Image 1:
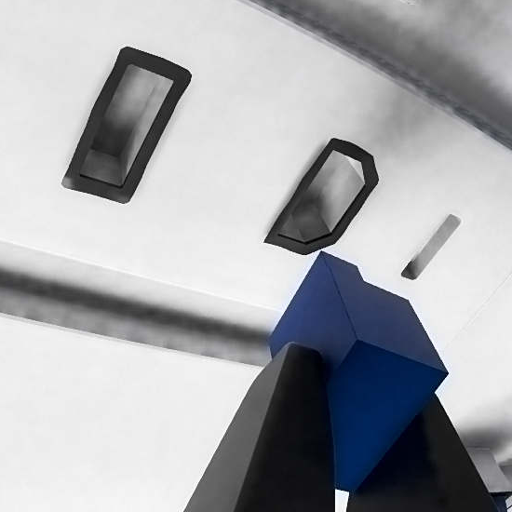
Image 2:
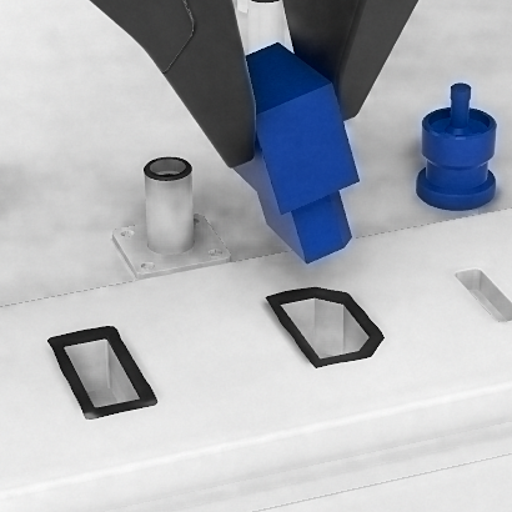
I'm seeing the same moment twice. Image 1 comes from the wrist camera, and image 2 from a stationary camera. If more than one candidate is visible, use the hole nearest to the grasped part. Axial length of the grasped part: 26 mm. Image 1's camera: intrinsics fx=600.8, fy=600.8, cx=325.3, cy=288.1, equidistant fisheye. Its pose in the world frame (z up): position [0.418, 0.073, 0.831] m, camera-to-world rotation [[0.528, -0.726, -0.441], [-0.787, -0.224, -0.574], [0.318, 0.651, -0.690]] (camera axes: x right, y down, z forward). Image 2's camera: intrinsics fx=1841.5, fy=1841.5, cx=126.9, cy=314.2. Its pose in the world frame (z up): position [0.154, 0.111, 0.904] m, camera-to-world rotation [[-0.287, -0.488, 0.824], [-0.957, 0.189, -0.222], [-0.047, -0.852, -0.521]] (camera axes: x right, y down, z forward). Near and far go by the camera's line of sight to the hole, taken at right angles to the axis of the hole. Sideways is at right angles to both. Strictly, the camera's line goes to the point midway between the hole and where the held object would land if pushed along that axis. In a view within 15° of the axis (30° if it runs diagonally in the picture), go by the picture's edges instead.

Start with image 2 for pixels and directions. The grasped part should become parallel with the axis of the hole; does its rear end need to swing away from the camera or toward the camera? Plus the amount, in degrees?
0°
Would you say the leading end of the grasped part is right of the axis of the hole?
no
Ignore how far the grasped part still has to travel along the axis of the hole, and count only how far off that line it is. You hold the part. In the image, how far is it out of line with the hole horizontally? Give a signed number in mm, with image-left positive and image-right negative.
+3 mm
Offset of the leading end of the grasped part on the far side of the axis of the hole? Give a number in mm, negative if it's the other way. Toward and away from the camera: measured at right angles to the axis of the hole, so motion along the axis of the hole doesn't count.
-9
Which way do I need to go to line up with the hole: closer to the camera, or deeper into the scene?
Deeper into the scene.
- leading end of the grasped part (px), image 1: (317, 306)
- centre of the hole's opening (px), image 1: (327, 202)
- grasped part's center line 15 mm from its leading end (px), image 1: (337, 368)
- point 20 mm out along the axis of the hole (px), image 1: (370, 276)
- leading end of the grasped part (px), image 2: (311, 232)
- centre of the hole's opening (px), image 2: (327, 323)
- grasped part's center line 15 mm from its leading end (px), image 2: (284, 144)
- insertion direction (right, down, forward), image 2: [0.05, 0.85, 0.52]
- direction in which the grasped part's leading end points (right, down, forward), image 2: [0.30, 0.83, 0.47]
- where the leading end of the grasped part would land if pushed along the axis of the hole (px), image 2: (310, 352)
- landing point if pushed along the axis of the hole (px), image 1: (280, 224)
